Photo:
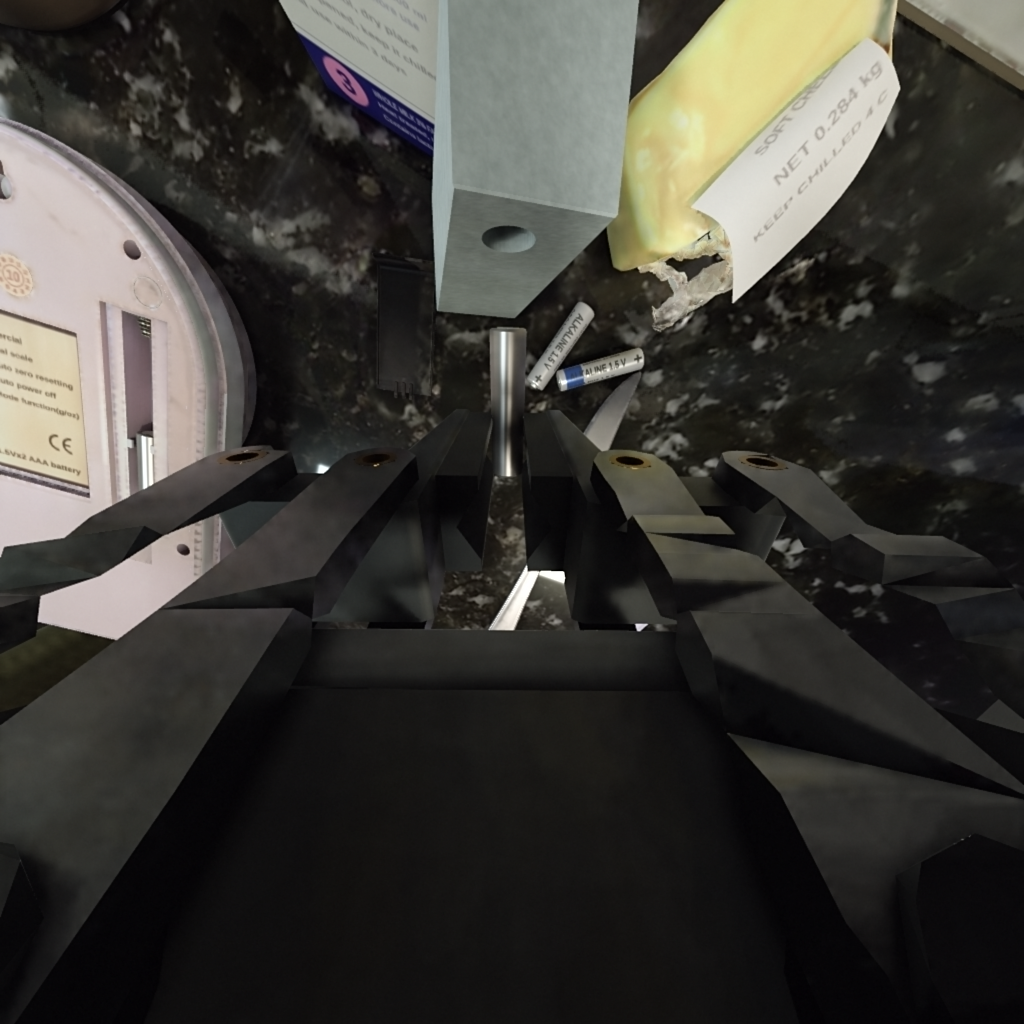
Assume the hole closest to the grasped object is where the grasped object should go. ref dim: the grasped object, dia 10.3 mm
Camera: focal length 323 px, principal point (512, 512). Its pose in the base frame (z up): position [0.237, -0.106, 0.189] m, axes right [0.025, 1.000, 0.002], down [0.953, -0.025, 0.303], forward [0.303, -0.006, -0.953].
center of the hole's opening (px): (508, 240)
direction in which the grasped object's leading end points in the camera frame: [0.01, -0.86, -0.50]
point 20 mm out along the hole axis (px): (507, 322)
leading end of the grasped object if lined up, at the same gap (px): (507, 332)
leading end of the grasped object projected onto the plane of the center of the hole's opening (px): (509, 227)
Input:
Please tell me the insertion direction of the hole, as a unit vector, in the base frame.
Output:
[-1.00, 0.05, 0.00]
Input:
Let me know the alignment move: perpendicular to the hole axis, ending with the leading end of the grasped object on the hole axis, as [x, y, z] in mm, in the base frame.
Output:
[0.0, -0.3, -6.6]
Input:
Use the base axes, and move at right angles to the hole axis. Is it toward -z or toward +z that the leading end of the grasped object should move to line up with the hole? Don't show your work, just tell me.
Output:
-z
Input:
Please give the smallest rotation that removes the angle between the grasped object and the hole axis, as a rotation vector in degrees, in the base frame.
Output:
[-1, -12, -1]
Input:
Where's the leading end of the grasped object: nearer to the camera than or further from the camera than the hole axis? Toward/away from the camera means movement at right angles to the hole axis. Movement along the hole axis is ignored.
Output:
nearer
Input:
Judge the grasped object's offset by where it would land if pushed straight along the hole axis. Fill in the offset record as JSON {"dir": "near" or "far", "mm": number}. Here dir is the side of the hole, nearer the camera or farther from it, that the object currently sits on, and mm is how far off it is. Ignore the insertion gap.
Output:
{"dir": "near", "mm": 6.7}
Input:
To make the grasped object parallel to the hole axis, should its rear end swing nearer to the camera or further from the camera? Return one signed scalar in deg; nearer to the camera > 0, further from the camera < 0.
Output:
12
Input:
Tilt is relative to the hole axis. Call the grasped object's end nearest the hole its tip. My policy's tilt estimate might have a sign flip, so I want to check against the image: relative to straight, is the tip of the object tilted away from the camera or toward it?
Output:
The tip is tilted toward the camera.
